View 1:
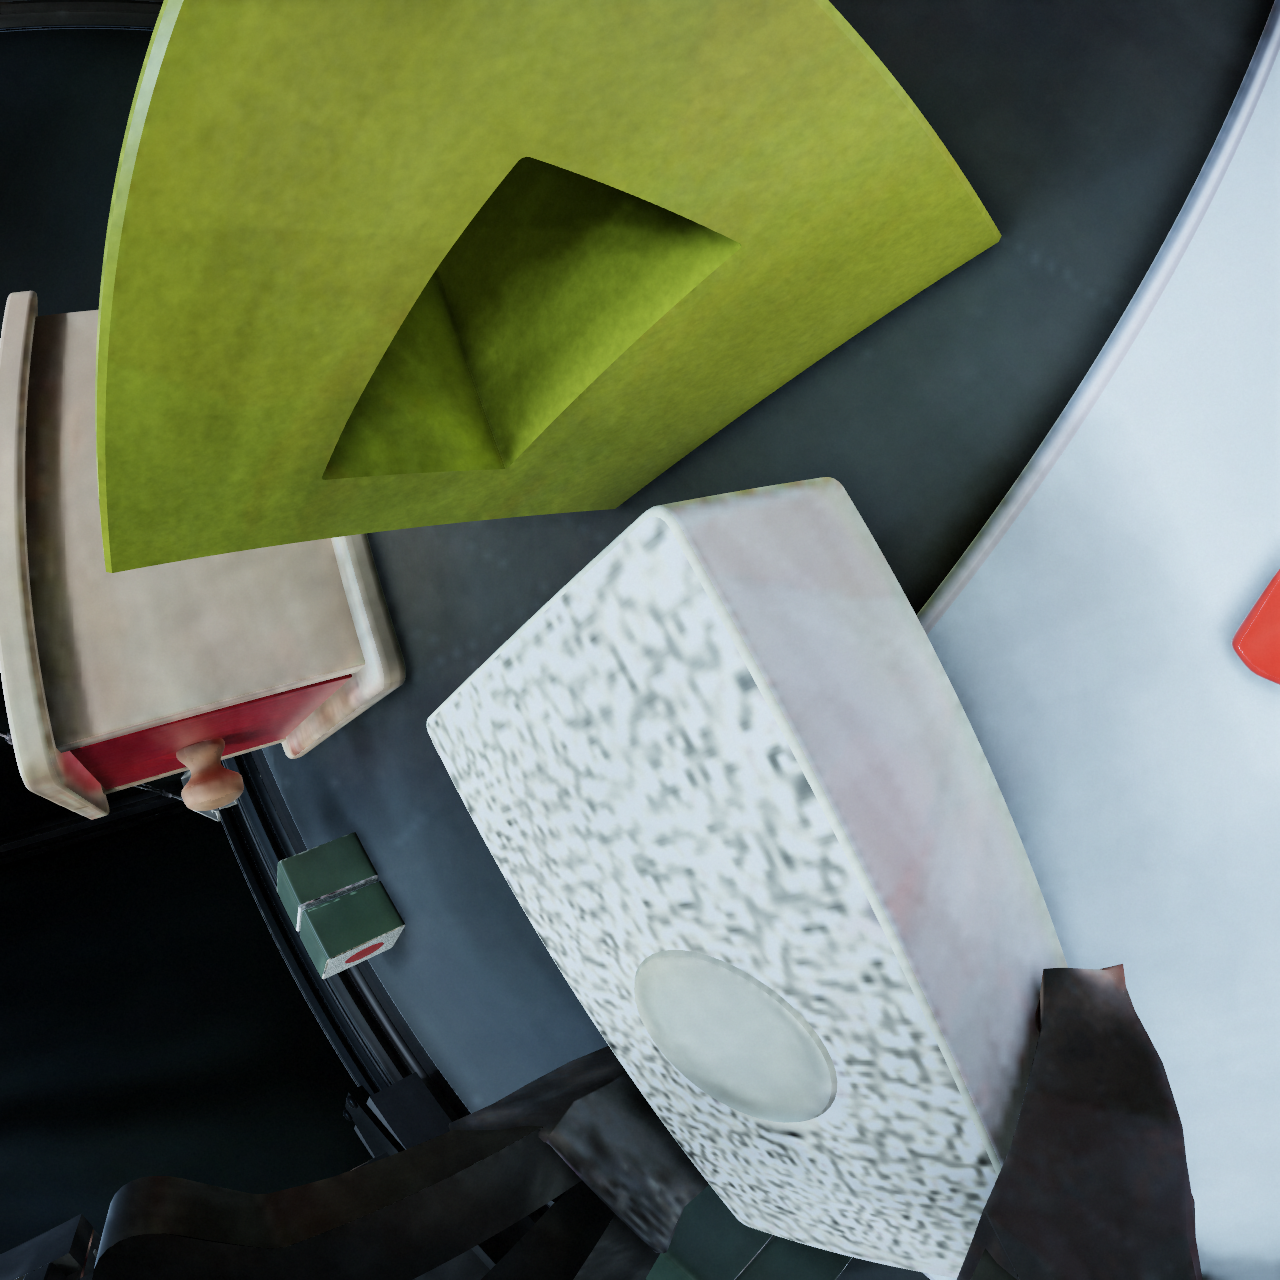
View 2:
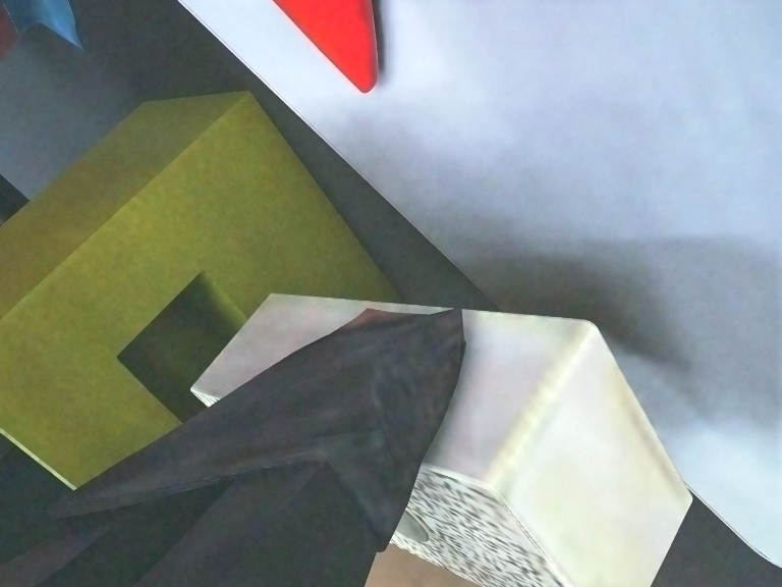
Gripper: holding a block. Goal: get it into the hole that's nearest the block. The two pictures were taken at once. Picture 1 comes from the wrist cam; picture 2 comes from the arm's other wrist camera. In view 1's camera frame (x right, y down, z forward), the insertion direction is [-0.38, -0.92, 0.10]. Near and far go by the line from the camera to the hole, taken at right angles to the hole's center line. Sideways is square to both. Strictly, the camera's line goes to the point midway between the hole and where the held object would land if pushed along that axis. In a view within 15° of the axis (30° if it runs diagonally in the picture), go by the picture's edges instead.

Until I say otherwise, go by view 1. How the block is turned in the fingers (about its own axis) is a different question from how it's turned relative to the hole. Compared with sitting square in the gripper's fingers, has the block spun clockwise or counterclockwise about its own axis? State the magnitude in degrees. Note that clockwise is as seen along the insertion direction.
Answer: 0°
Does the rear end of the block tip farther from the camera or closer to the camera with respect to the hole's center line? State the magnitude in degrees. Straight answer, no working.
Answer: 0°
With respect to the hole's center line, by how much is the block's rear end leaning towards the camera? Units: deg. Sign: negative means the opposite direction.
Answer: 0
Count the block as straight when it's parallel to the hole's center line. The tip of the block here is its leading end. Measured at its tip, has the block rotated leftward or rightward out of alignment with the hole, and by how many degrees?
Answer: Leftward, 7°
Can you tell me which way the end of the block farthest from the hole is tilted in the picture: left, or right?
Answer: Right
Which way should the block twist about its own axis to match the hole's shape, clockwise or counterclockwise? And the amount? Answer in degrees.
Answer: clockwise, 1°
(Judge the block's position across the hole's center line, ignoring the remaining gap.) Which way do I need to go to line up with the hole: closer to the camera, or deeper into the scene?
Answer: Closer to the camera.
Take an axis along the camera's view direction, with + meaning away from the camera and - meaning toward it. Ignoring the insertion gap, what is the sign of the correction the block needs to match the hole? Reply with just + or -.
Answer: -
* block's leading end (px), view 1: (607, 605)
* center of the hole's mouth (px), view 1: (508, 359)
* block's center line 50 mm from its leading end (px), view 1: (872, 1076)
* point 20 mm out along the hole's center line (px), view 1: (589, 561)
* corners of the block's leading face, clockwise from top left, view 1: (420, 722), (658, 495), (834, 468), (585, 654)
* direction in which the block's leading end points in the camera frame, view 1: [-0.48, -0.87, 0.11]
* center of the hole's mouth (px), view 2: (222, 376)
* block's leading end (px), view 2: (295, 404)
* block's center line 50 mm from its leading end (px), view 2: (486, 457)
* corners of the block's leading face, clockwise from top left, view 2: (268, 291), (386, 417), (320, 511), (186, 388)
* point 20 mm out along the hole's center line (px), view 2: (269, 402)
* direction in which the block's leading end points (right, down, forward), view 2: [-0.60, -0.03, 0.80]
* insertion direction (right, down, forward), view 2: [-0.60, -0.15, 0.78]
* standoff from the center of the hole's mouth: 23.1 mm
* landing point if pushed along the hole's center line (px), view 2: (238, 375)
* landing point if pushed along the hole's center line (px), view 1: (516, 377)
